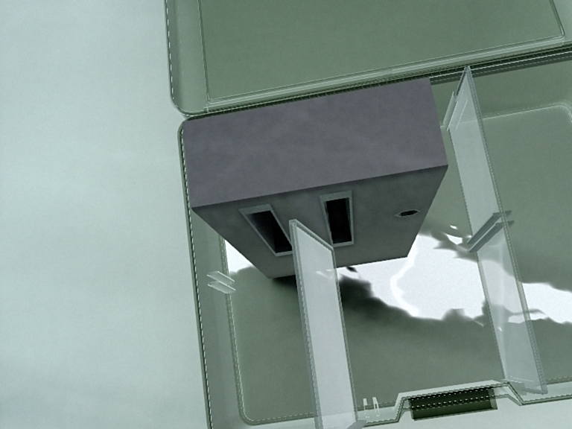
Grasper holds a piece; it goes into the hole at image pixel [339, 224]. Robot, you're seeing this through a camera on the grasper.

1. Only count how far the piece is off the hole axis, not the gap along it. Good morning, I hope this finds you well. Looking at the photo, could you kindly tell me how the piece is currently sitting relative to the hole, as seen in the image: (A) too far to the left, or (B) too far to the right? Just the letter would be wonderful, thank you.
A
